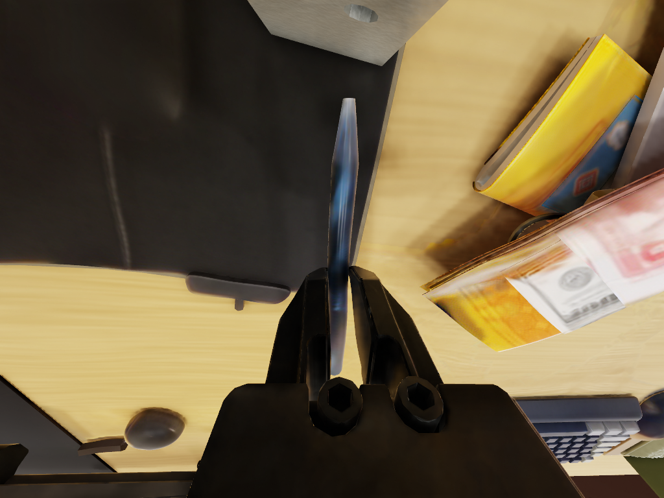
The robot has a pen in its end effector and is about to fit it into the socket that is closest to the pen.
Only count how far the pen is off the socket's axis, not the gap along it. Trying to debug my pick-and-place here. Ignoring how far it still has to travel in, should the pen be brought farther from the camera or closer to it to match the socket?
Farther
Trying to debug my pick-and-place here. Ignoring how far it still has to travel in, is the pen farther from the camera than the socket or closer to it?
Closer
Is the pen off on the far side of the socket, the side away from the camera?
No
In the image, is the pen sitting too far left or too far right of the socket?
Right
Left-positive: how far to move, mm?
1.7 mm
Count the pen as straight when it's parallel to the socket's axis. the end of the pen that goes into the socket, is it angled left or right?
left
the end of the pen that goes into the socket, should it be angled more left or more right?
right
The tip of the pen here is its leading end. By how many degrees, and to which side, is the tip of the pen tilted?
11° to the left
